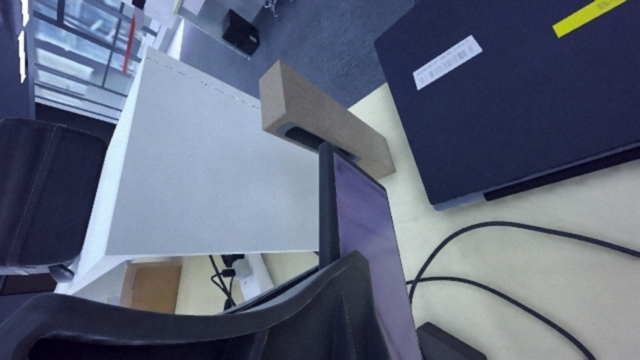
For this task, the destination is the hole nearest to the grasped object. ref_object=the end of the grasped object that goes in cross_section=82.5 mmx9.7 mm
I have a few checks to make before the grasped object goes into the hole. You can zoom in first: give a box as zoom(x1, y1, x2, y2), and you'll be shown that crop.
zoom(200, 60, 460, 320)
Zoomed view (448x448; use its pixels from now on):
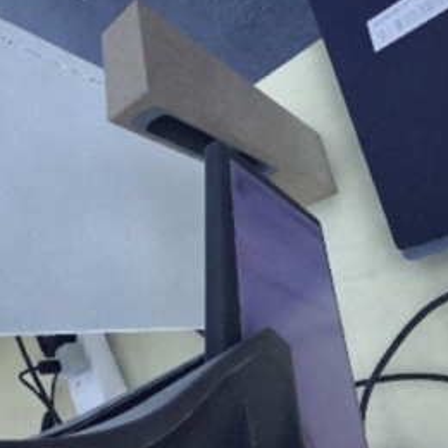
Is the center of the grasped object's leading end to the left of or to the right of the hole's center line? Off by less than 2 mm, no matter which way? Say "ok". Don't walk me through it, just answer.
right
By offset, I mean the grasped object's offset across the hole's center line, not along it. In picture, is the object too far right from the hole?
Yes
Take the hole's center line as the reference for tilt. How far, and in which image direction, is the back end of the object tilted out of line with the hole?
6° to the left
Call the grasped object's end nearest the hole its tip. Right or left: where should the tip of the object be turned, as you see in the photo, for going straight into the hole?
left
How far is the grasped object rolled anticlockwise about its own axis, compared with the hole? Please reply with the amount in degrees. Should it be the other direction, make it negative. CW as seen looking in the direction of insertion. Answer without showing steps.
0
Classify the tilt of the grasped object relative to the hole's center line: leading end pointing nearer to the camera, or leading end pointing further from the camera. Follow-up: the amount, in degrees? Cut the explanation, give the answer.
further, 15°
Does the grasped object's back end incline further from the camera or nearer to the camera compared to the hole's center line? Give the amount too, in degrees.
nearer, 15°
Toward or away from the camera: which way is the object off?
Toward the camera
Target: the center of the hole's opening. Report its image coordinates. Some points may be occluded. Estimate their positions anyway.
[215, 150]
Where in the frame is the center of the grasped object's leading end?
[268, 186]
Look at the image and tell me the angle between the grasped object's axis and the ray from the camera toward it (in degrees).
51°
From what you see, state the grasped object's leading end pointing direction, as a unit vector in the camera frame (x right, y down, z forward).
[-0.01, -0.80, 0.60]
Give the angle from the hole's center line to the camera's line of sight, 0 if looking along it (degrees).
59°
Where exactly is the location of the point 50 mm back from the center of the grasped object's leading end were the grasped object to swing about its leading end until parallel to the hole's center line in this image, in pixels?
[294, 291]
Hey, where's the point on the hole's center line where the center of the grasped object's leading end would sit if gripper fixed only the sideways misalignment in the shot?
[225, 203]
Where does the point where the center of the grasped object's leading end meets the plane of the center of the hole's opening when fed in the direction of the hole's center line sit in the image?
[255, 131]
